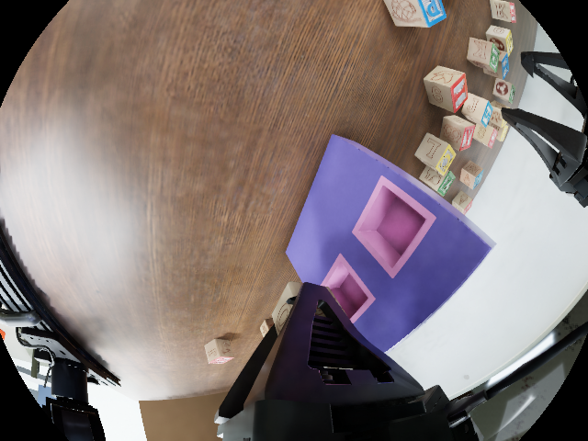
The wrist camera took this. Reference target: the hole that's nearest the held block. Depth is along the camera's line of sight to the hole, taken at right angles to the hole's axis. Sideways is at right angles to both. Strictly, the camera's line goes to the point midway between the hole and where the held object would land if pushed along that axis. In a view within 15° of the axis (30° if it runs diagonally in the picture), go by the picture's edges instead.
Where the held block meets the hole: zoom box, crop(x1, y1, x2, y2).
crop(250, 220, 430, 400)
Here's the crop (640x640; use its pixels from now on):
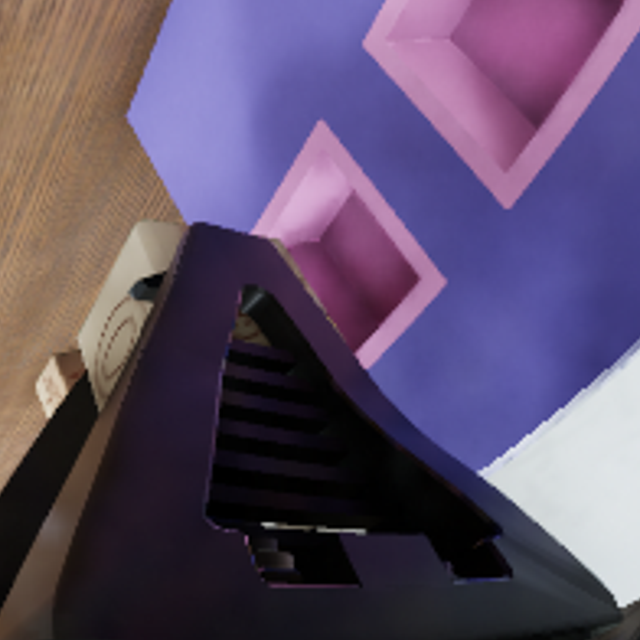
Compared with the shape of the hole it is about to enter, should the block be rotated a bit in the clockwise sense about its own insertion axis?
Yes
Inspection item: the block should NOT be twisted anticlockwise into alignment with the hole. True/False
True
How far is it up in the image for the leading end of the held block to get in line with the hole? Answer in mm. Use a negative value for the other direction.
13.2
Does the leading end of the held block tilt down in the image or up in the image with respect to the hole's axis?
Down
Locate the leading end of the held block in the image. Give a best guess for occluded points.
(279, 355)
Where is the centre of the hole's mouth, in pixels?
(329, 265)
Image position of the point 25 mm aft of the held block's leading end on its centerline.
(152, 348)
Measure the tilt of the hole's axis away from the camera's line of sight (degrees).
48.7 degrees
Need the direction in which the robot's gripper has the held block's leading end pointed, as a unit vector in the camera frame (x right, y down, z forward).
[0.88, 0.27, 0.40]
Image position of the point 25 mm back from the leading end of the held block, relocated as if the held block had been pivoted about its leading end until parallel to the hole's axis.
(155, 391)
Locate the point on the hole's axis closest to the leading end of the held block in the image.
(266, 282)
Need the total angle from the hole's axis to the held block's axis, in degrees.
16.0 degrees
